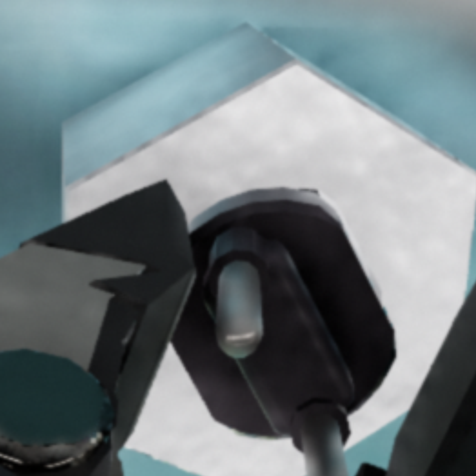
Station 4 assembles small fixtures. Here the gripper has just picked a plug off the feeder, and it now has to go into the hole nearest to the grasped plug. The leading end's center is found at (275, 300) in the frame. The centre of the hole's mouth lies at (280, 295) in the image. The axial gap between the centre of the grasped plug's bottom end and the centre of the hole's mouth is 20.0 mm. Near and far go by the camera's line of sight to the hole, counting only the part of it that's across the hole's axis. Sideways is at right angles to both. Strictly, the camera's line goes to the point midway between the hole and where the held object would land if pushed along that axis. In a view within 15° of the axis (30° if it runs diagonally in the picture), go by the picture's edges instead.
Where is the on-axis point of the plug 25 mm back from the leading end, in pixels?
(286, 415)
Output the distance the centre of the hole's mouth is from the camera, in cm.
12.7 cm
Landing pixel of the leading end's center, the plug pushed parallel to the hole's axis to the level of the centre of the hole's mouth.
(240, 234)
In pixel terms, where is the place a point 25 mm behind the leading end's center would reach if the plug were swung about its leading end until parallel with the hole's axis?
(343, 429)
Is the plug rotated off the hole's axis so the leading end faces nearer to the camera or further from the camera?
further
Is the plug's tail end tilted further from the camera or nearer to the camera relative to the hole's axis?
nearer
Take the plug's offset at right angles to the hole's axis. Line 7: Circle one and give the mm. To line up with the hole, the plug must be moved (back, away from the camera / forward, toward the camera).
Back, away from the camera, 12.1 mm
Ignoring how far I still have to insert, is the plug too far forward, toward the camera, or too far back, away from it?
It's too far forward.
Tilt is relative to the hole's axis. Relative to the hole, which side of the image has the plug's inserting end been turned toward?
Right
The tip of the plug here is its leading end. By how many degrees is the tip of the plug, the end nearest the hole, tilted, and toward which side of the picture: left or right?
9° to the right
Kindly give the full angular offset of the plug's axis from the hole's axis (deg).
13°
